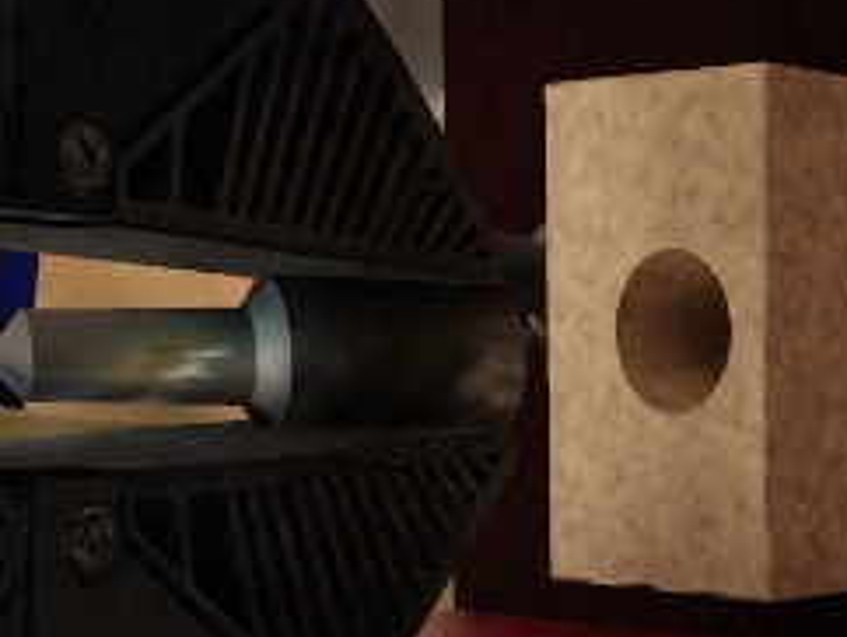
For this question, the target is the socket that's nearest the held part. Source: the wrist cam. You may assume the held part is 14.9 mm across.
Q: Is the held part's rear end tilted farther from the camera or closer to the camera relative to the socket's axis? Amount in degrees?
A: 16° farther
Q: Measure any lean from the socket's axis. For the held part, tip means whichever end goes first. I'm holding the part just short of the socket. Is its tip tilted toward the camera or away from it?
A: Toward the camera.
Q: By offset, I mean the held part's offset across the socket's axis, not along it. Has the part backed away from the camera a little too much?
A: No
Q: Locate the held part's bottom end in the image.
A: (494, 357)
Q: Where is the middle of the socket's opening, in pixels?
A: (672, 331)
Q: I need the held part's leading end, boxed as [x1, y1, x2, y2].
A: [466, 280, 525, 432]
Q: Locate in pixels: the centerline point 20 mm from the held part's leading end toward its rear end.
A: (284, 356)
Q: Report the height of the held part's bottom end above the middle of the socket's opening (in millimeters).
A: 27.4
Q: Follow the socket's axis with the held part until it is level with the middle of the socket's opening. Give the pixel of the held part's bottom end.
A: (700, 357)
